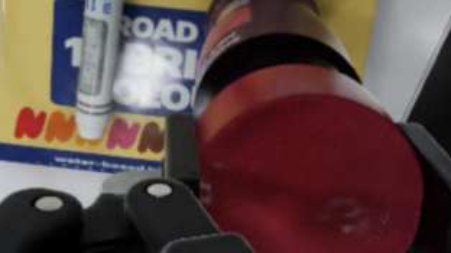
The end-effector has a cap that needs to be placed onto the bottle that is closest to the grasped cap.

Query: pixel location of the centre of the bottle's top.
(282, 132)
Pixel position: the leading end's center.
(291, 164)
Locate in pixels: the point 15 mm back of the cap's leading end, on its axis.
(301, 195)
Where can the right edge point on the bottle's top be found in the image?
(361, 118)
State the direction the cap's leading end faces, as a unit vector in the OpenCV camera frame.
[0.03, -0.27, 0.96]
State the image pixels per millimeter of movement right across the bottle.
3.7
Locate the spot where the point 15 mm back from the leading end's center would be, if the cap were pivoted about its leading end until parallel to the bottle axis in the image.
(297, 196)
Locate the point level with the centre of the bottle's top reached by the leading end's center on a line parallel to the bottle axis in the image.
(282, 121)
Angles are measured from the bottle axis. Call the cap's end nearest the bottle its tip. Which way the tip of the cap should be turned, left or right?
It should be turned to the right.
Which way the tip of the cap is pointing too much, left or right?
It points too much to the left.
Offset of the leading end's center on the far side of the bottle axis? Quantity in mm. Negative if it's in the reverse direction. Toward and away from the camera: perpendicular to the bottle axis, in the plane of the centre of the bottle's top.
-3.3
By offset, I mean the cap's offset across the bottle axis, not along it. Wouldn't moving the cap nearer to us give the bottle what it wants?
No
